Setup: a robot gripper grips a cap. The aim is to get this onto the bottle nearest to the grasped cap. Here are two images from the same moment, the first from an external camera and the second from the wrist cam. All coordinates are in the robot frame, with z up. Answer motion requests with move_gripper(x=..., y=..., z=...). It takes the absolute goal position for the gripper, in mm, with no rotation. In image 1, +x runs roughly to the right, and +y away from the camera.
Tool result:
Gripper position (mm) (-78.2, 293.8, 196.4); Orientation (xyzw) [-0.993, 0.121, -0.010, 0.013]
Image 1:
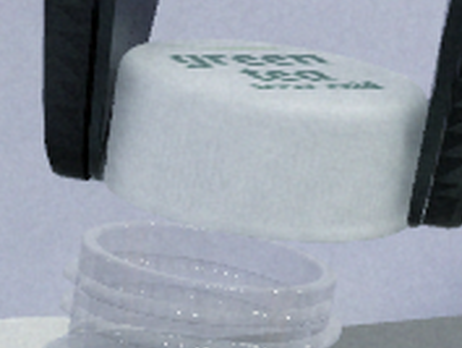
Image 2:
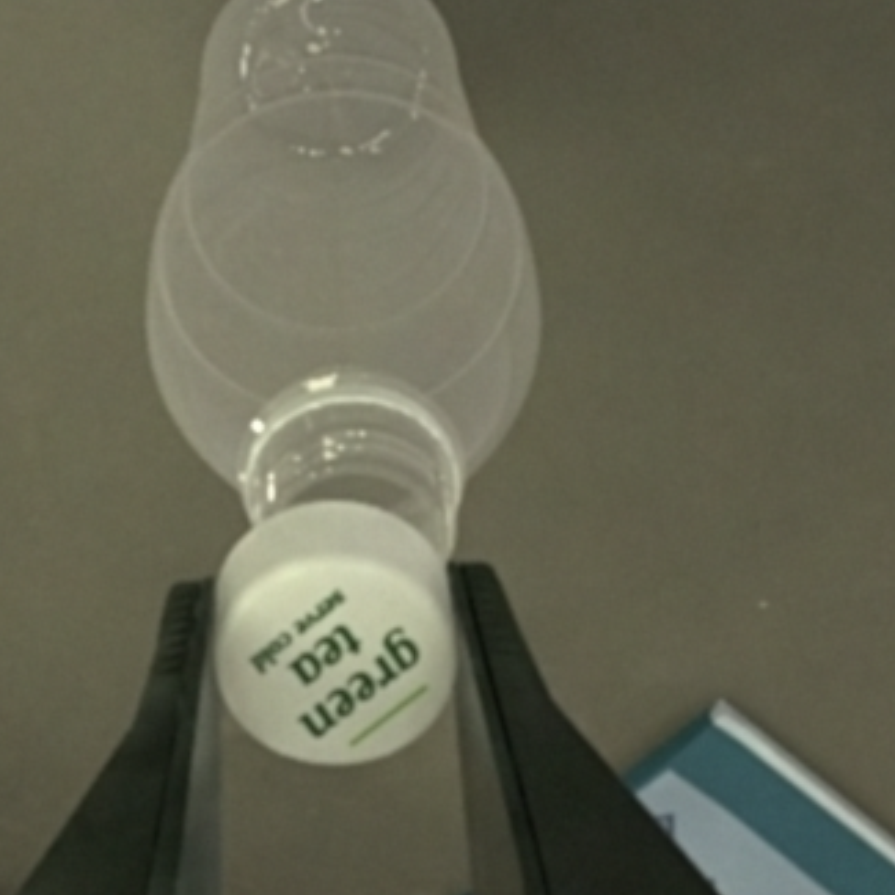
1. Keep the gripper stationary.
move_gripper(x=-78.2, y=293.8, z=196.4)

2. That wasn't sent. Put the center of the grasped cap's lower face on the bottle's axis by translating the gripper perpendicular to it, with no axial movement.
move_gripper(x=-82.5, y=289.7, z=196.4)
